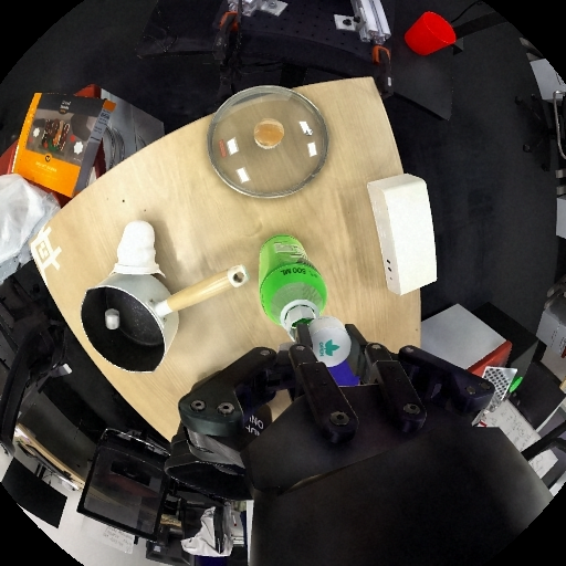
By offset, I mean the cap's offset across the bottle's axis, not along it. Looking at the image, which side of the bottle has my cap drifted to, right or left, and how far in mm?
Right, 13 mm

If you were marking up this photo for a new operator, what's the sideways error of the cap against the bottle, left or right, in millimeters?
Right, 13 mm

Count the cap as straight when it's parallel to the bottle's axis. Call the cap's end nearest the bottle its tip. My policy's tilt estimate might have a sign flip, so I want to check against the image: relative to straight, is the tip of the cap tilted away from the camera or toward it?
The tip is tilted away from the camera.

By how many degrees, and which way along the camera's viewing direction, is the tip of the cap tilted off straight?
11° away from the camera

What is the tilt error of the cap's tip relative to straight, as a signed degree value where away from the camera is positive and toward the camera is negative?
+11°
